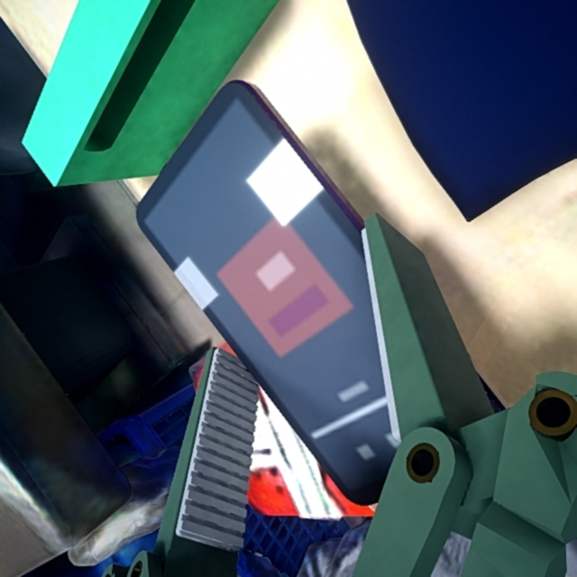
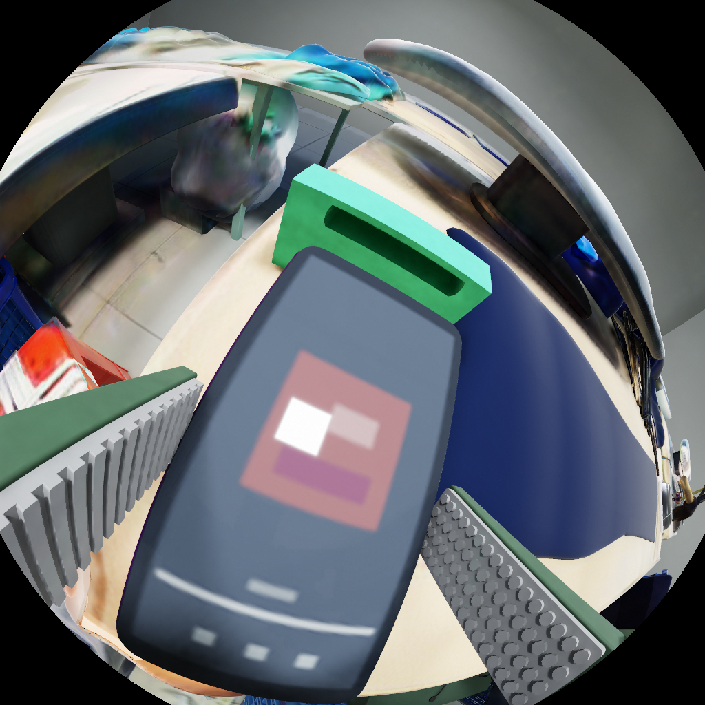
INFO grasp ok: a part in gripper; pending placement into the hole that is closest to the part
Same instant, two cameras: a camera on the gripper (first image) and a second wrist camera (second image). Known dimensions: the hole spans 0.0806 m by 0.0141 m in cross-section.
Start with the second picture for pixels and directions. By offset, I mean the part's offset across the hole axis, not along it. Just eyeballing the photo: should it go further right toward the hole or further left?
It should go further left.
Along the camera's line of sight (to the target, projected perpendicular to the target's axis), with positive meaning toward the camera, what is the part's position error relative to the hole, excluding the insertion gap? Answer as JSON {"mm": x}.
{"mm": 6.2}
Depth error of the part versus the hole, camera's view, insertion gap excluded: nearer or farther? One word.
nearer
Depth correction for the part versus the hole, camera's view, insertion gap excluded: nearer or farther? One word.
farther
